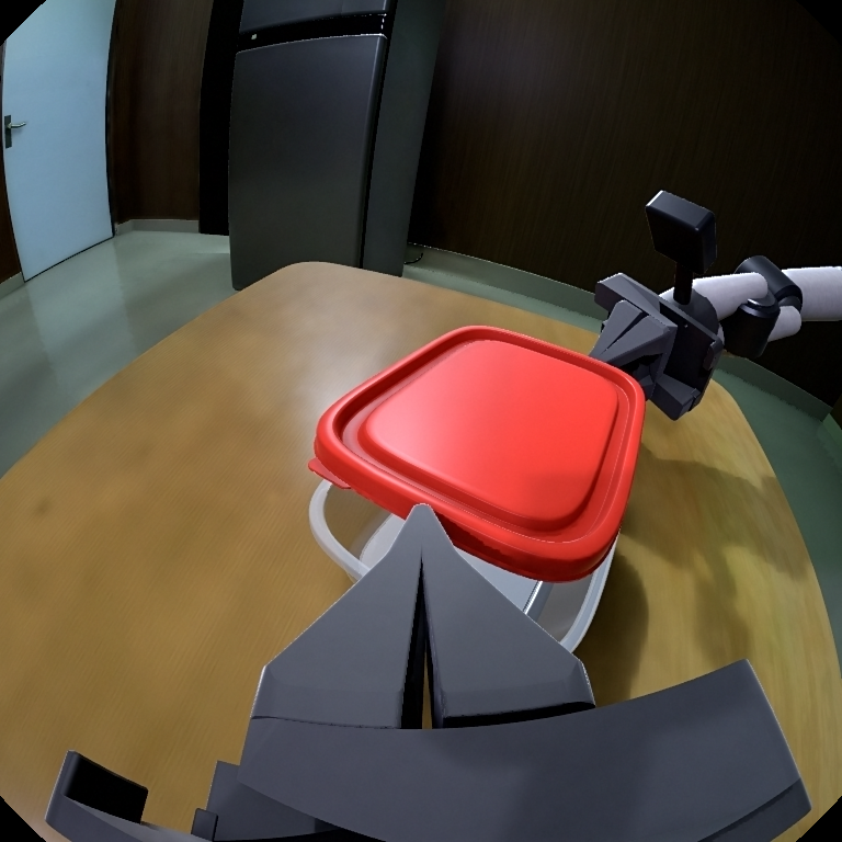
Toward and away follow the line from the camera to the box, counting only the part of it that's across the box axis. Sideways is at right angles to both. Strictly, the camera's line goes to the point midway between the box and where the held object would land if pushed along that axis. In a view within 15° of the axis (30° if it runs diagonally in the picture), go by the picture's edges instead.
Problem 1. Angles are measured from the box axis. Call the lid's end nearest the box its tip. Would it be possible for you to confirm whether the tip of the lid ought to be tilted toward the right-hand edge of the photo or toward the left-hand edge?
It ought to be tilted toward the left-hand edge.
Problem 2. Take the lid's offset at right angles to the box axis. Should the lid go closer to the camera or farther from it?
Closer
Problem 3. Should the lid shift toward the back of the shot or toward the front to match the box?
Toward the front
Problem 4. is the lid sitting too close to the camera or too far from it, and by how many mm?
too far from the camera, 19 mm
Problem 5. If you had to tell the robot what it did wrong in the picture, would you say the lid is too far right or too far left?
I'd say it's too far left.
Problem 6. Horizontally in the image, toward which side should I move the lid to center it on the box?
The right.
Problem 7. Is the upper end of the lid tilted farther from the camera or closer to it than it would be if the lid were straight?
farther
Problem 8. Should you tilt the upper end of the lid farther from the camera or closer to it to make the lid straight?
closer
